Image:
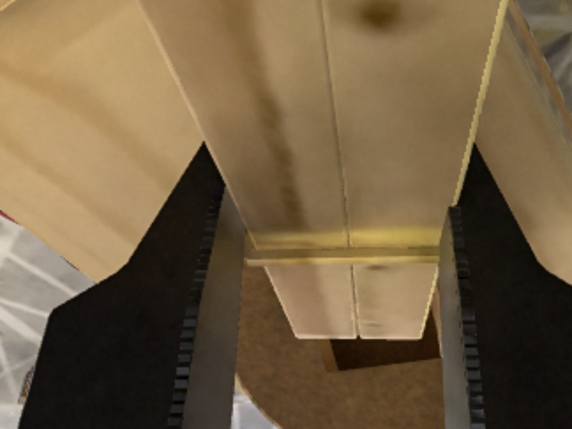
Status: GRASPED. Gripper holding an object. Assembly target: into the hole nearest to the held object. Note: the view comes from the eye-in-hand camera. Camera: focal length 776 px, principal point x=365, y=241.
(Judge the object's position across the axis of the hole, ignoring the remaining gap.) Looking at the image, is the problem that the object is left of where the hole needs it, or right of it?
It's left of it.

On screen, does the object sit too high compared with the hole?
Yes

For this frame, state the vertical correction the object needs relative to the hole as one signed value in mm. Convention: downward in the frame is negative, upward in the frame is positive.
-1.7 mm

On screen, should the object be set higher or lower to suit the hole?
lower

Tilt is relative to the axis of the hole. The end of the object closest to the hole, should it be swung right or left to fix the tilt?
It should be swung right.

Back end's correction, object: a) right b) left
b

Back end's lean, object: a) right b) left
a

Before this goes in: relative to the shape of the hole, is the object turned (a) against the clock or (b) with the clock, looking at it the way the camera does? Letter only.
b
